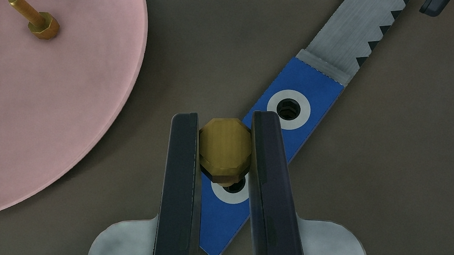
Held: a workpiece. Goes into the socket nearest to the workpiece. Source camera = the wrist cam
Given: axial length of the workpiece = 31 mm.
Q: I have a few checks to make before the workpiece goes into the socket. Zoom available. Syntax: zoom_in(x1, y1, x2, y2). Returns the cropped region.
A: zoom_in(180, 140, 280, 240)
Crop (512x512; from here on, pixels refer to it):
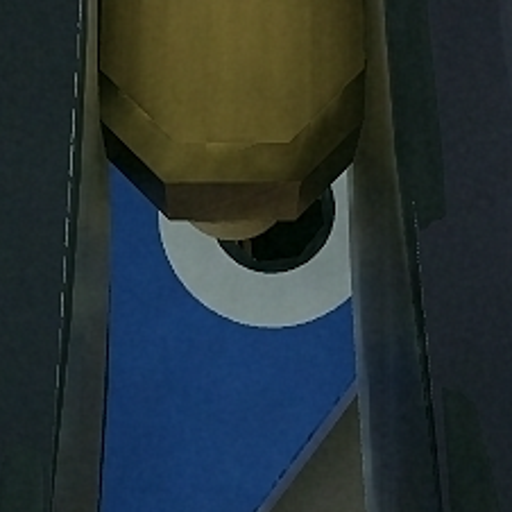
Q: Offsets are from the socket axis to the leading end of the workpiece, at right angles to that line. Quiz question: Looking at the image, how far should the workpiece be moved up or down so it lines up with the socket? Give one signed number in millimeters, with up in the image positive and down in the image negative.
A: +3 mm
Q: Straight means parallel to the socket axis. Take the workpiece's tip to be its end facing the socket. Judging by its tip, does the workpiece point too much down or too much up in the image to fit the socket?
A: down
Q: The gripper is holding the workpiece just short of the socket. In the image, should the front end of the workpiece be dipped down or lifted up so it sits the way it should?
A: up
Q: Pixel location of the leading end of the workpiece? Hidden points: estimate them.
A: [232, 189]
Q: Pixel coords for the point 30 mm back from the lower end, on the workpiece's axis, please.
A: [232, 23]
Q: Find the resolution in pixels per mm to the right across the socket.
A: 10.9
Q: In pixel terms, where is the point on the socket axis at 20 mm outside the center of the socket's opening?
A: [245, 177]
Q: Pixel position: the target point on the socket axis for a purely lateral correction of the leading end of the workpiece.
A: [219, 146]
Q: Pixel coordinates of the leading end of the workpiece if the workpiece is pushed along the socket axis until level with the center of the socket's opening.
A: [281, 241]
